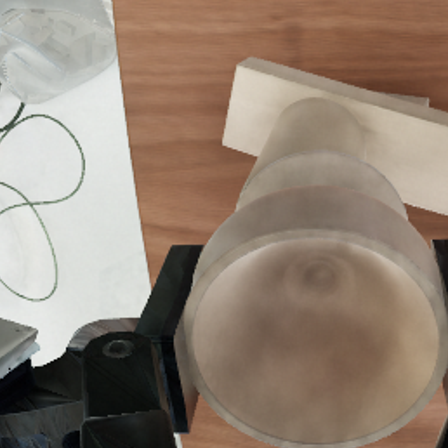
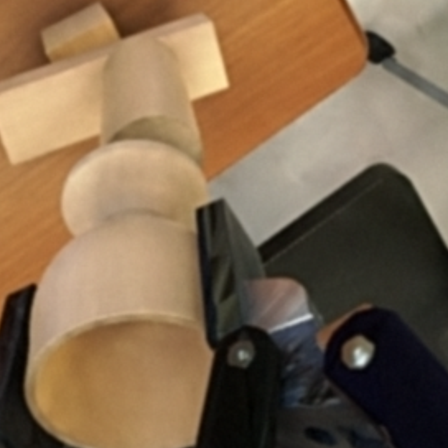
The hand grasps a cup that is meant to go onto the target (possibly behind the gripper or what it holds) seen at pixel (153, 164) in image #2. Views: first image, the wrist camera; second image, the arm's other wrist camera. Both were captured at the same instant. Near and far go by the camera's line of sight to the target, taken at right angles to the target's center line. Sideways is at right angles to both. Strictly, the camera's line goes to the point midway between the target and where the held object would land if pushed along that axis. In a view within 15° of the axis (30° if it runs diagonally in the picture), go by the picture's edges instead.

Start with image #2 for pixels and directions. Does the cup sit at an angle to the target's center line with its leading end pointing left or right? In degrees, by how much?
Right, 14 degrees
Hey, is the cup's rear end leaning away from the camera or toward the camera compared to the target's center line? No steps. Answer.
Away
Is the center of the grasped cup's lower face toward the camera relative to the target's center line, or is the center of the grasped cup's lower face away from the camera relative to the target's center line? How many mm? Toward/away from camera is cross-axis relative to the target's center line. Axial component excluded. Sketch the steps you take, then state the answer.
Image #2: leading end at (135, 195), target at (153, 164)
Image #1: leading end at (321, 230), target at (293, 225)
Let g be the gap along the axis, d the offset away from image #2's camera, and s the offset to the right in image #2
s ≈ -8.2 mm
In image #2 it looks 5.7 mm out along the axis: 0.52 g + 0.85 d + 0.04 s = 5.7
In image #1 it looks -3.0 mm out along the axis: 0.51 g - 0.78 d + 0.37 s = -3.0
Solving: g = 5.6 mm, d = 3.6 mm
=> Away, 3.6 mm
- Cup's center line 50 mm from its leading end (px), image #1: (315, 328)
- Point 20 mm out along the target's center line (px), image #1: (266, 260)
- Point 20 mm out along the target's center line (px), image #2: (170, 200)
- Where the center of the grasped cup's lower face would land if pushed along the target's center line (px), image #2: (131, 185)
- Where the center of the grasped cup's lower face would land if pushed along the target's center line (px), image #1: (327, 220)
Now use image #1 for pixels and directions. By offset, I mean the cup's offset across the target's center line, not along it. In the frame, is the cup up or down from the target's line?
It's up from the line in the frame.
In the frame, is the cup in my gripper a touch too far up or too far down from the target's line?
up
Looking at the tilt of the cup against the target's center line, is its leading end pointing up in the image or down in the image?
Down
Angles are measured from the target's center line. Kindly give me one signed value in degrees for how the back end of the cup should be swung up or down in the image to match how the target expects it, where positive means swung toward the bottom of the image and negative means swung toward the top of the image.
+4°
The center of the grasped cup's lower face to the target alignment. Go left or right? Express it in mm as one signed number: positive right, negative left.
-8.6
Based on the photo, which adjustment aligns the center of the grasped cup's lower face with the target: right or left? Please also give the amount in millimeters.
Left, 8.6 mm
